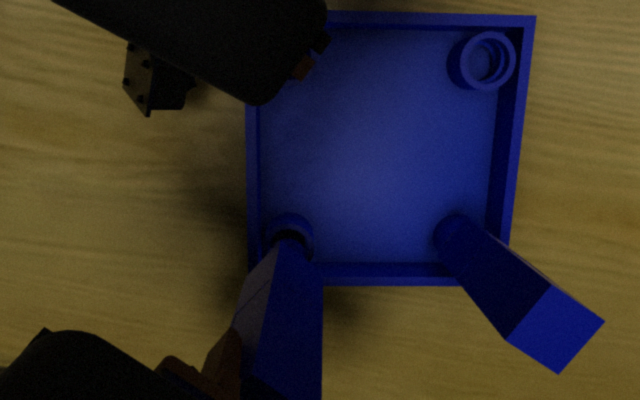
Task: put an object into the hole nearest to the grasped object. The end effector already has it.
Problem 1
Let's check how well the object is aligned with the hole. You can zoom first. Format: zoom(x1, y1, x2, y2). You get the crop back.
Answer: zoom(210, 180, 380, 350)
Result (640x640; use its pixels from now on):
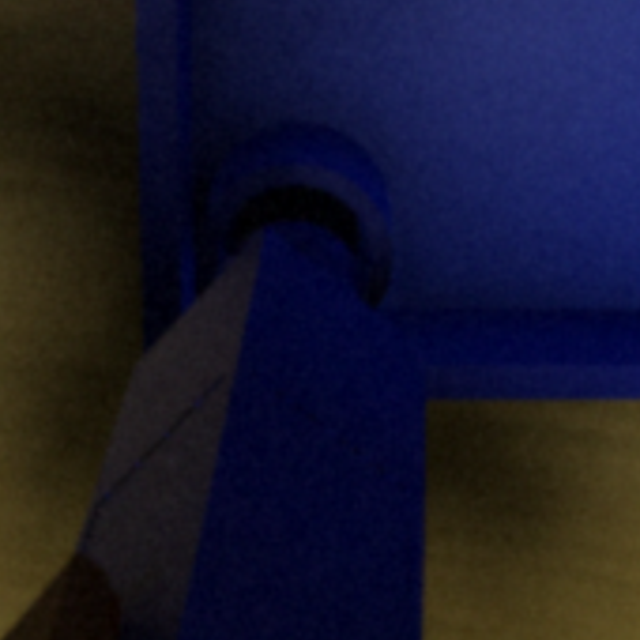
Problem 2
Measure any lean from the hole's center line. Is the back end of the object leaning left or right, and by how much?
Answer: Left, 2.3°
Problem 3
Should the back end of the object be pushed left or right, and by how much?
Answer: Right, 2.3°
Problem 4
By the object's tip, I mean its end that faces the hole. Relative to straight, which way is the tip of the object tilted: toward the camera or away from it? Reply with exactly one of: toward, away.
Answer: toward
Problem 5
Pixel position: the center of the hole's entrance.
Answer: (294, 257)
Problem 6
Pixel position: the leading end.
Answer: (294, 278)
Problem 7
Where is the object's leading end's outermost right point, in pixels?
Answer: (360, 284)
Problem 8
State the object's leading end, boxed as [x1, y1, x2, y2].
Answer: [229, 218, 359, 336]
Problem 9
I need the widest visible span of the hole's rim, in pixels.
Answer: 154 px
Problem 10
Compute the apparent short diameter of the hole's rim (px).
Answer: 143 px
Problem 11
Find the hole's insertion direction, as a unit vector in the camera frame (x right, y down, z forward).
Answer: [-0.04, -0.24, 0.97]
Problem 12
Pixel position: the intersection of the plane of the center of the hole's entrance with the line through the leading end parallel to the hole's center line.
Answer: (295, 256)
